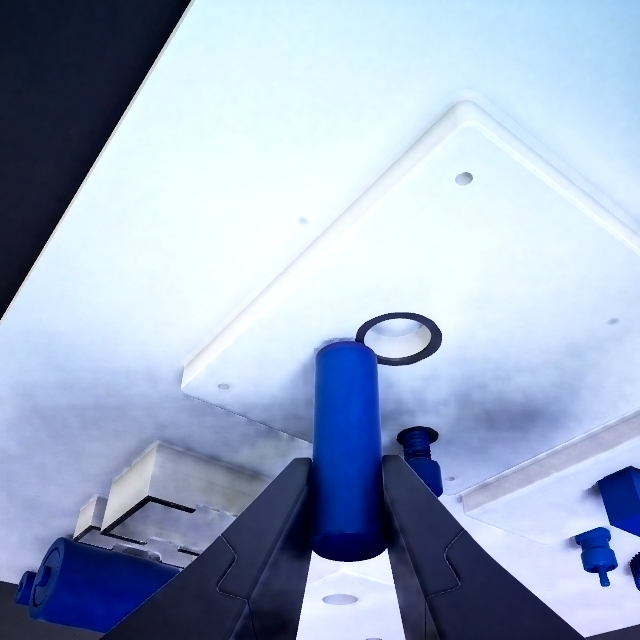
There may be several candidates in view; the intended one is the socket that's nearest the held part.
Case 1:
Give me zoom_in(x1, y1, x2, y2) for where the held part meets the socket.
zoom_in(130, 270, 500, 640)
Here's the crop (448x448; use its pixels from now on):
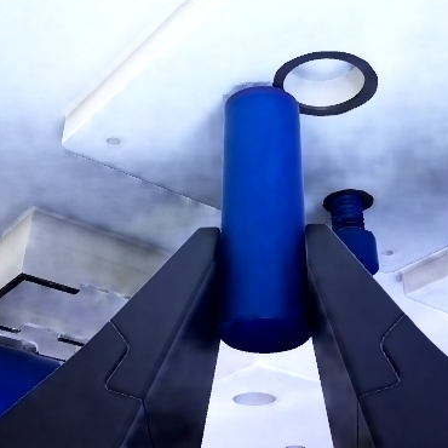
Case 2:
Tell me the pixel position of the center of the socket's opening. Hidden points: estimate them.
[323, 85]
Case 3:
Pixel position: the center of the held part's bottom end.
[261, 108]
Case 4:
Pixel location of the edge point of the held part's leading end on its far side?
[263, 130]
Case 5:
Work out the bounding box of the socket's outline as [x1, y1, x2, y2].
[283, 58, 365, 109]
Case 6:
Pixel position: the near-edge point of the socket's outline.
[323, 58]
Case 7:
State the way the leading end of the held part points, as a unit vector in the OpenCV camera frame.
[0.01, -0.75, 0.66]
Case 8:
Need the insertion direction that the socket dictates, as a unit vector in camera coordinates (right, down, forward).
[0.01, -0.76, 0.65]
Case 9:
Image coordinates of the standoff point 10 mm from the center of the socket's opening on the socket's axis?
[327, 124]
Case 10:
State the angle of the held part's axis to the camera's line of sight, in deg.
52 degrees
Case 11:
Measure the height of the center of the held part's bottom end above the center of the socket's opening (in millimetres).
2.5 mm
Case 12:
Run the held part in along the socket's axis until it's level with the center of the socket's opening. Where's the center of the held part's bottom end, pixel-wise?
[261, 99]
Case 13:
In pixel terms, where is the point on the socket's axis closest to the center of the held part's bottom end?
[324, 94]
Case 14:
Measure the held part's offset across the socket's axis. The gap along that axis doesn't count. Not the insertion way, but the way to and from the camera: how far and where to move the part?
3.7 mm closer to the camera
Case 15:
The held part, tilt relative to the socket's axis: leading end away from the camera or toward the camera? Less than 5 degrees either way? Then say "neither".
neither
